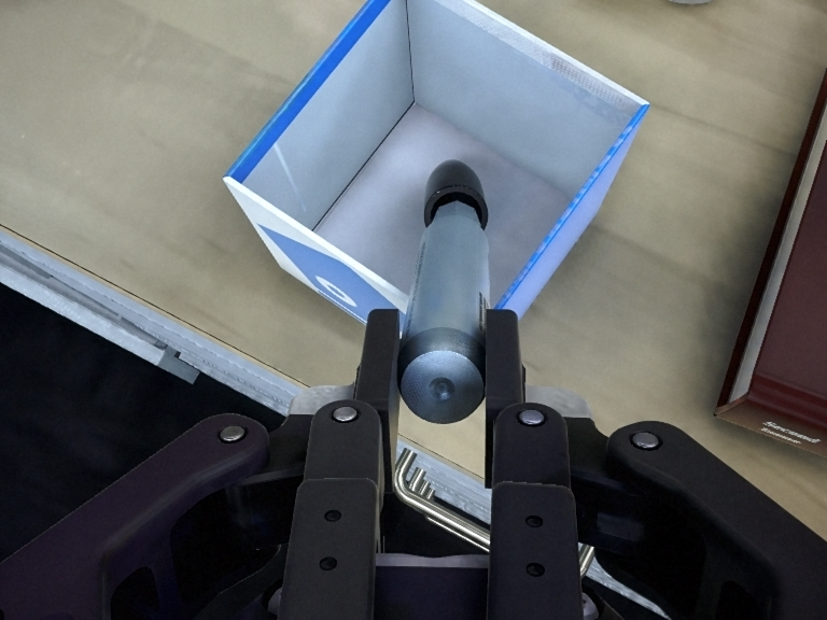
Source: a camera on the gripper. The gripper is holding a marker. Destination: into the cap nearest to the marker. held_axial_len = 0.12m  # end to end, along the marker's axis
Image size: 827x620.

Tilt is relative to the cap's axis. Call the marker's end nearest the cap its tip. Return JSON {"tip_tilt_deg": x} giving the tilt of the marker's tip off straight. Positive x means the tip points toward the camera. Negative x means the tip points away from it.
{"tip_tilt_deg": -2}

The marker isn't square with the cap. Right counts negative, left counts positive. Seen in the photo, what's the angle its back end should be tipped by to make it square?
-3°
